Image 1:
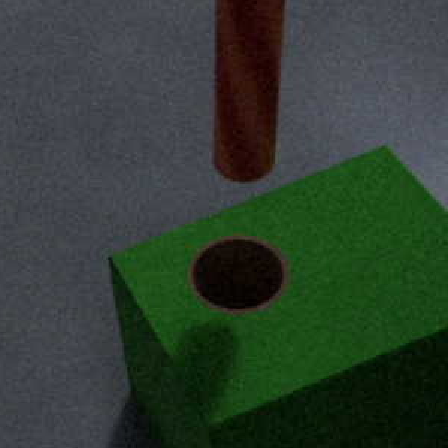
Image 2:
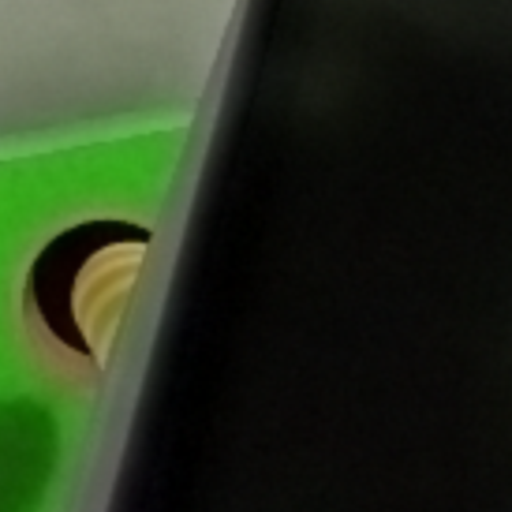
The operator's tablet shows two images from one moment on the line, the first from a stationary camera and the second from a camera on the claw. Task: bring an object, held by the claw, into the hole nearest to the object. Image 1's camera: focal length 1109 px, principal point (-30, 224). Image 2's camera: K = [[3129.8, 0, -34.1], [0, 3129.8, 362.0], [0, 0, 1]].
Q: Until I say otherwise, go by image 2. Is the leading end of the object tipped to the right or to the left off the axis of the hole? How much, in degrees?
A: left, 4°
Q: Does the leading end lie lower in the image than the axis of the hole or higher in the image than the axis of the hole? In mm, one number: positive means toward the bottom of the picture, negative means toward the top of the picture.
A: -2.8
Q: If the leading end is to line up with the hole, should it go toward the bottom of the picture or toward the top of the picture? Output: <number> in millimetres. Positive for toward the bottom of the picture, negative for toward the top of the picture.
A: 2.8
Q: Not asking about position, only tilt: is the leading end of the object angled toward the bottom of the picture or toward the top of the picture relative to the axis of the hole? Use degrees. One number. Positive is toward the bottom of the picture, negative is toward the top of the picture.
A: 3
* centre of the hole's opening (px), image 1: (237, 273)
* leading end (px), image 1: (243, 163)
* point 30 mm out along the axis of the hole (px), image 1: (233, 138)
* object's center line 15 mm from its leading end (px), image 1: (246, 80)
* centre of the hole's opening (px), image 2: (107, 304)
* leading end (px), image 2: (130, 299)
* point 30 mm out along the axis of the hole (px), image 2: (97, 352)
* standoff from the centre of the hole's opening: 21.5 mm
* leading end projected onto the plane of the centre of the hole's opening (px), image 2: (134, 270)
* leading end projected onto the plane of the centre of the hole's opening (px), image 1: (245, 256)
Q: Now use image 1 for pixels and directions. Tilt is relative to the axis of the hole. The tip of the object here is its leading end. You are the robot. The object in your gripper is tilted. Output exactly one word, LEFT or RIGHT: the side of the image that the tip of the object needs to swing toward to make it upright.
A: RIGHT
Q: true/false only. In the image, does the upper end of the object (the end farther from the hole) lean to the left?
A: false
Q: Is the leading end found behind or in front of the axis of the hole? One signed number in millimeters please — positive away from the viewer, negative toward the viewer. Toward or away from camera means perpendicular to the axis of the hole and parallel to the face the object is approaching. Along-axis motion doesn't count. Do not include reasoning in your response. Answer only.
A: 3.3
